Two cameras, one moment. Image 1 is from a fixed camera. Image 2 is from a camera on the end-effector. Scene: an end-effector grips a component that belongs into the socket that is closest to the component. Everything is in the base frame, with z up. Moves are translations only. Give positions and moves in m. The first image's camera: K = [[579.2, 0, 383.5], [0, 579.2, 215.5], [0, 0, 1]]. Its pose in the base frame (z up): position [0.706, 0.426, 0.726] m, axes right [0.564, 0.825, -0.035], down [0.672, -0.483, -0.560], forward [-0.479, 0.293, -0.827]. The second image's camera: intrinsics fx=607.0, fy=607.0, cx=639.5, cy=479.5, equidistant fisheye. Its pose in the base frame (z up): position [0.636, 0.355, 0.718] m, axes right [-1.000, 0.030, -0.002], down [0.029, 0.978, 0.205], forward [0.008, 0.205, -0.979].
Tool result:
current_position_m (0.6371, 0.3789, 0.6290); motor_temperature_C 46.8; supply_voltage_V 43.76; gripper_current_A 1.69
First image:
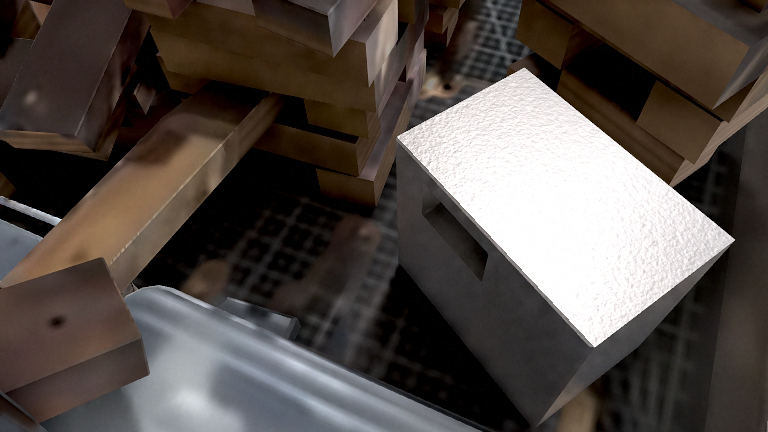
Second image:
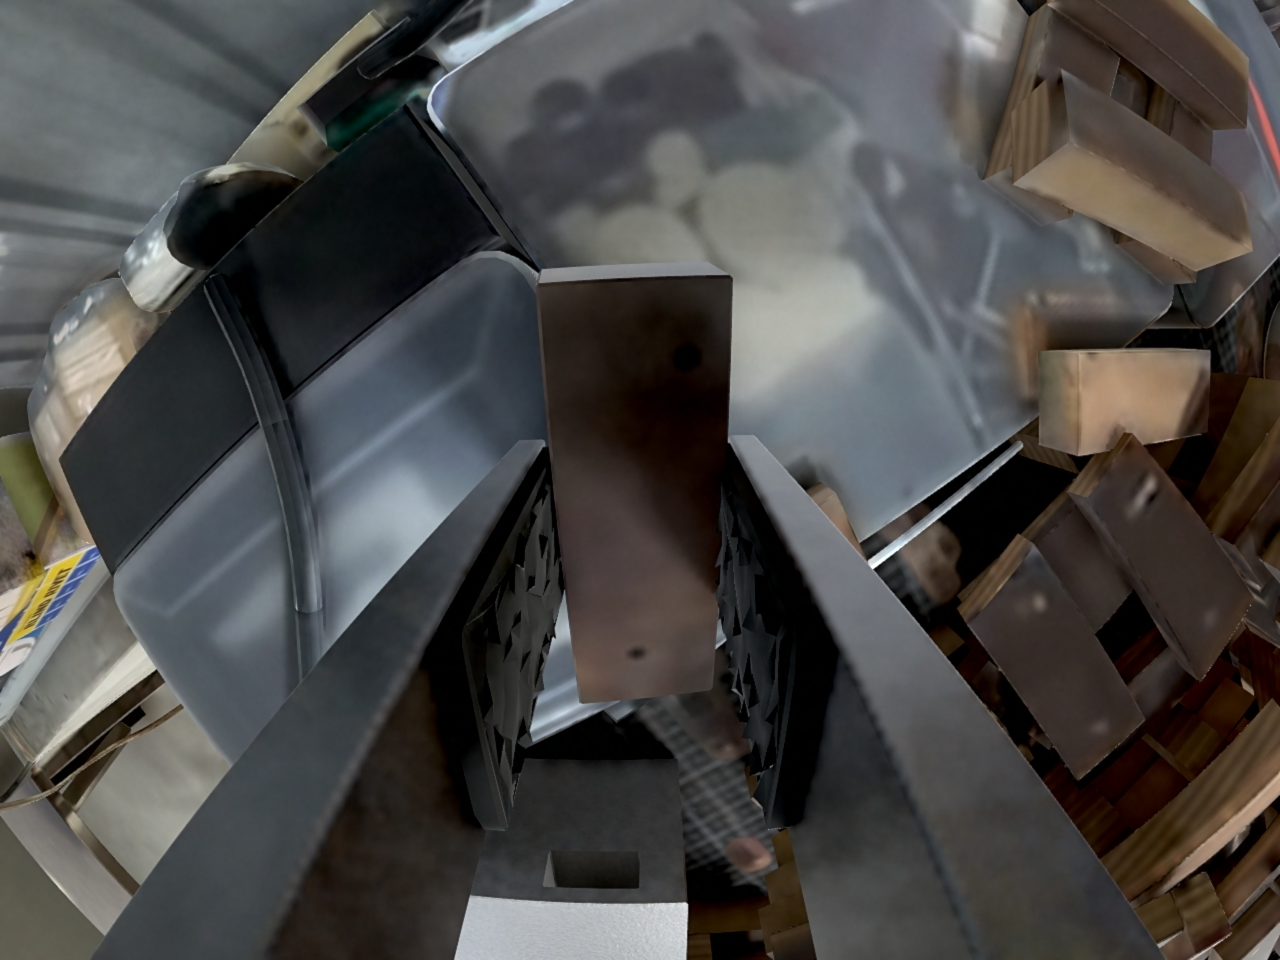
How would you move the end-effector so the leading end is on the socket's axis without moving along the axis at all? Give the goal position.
(0.6516, 0.3789, 0.6136)
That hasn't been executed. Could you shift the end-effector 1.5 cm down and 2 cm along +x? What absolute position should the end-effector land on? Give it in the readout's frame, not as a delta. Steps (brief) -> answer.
Now at (0.6371, 0.3789, 0.6290)
Move by (0.0200, 0.0000, -0.0150)
x: 0.6371 + 0.0200 = 0.6571
y: 0.3789 + 0.0000 = 0.3789
z: 0.6290 - 0.0150 = 0.6140
Answer: (0.6571, 0.3789, 0.6140)
